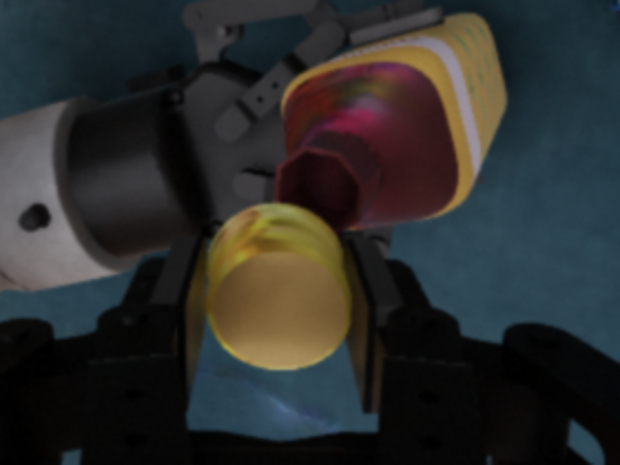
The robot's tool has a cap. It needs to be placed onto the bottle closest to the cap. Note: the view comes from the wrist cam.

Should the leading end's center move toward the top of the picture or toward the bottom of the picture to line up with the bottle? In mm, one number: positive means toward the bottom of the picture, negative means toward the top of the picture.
-9
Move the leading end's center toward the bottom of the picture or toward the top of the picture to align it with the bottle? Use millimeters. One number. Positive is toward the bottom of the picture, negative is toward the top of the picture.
-9
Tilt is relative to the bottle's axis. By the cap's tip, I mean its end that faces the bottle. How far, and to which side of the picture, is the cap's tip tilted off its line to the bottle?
23° to the left
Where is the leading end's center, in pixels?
(275, 265)
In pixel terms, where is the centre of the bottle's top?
(317, 193)
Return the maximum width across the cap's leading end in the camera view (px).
136
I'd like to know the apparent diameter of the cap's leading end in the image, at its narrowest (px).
122
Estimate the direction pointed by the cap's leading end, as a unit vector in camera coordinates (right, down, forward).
[0.00, -0.28, 0.96]
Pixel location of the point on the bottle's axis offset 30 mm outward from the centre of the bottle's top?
(276, 232)
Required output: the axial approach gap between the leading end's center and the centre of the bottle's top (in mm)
30
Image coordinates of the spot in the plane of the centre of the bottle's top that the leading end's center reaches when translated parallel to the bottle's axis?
(316, 221)
